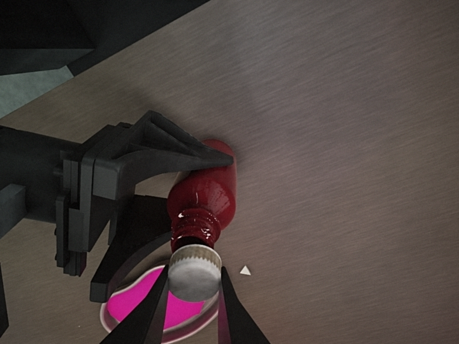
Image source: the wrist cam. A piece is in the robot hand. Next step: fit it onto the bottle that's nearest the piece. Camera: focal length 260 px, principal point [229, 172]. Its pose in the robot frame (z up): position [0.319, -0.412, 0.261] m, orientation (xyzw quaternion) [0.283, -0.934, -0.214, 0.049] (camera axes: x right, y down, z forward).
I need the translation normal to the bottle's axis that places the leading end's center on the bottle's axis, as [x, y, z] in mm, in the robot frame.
[5.7, -1.9, 0.0]
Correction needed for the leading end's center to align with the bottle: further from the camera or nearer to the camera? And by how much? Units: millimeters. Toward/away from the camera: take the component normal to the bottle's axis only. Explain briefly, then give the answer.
Leading end at [195, 264], bottle at [191, 250]
Gap along the axis ≈ 6.4 mm
Pushed straight on, it lands at [197, 256]
Its miss has a component of 4.8 px further from the camera
Scale that way ≈ 1.25 px/mm
Offset = 4.8 / 1.25 = 3.8 mm
Answer: 3.8 mm nearer
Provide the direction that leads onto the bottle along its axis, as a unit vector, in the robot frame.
[0.00, 0.00, -1.00]
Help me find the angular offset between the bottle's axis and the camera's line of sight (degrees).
43
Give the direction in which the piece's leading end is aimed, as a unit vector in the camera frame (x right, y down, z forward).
[-0.03, -0.42, 0.91]
